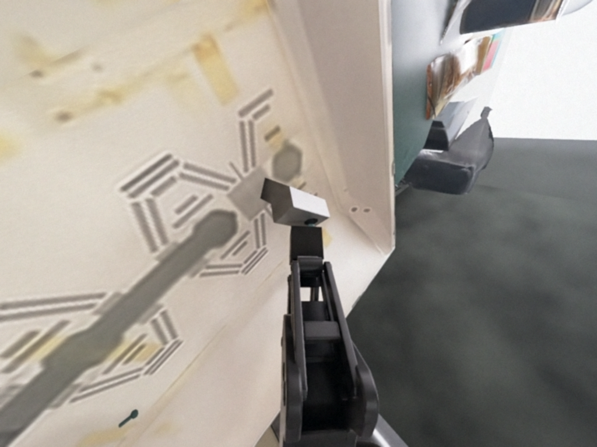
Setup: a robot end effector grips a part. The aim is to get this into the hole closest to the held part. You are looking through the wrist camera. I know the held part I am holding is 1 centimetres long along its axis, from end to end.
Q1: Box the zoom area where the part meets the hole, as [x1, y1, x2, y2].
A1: [270, 160, 370, 260]
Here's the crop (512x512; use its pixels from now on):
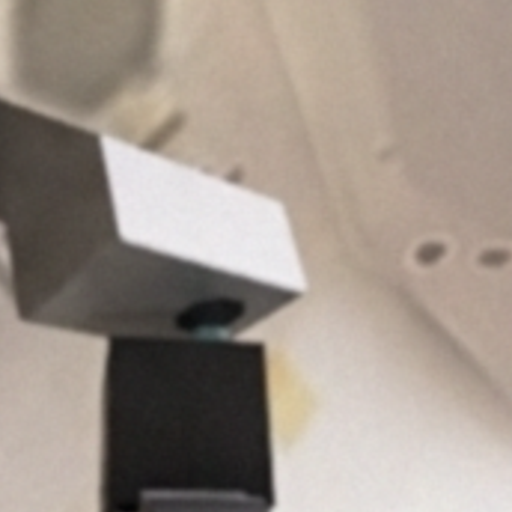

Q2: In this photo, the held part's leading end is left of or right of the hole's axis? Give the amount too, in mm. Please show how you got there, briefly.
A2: Leading end at [211, 330], hole at [210, 315]
Gap along the axis ≈ 2.2 mm
Pushed straight in, it lands at [208, 315]
Its miss has a component of 1.8 px left
Scale that way ≈ 7.94 px/mm
Offset = 1.8 / 7.94 = 0.2 mm
Answer: Left, 0.2 mm

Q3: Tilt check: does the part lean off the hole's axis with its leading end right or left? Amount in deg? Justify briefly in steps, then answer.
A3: Leading end at [211, 330]
10 mm back along its center line: [206, 407]
If it were straight, that would be at [229, 403]
The difference has a component of 23.1 px left
At about 8.3 px/mm, that's 23.1 / 8.3 = 2.8 mm
Its tail end leans asin(2.8 / 10) = 16° that way, so its leading end points right
Answer: Right, 16°
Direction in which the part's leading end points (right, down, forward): [0.09, -0.93, 0.37]
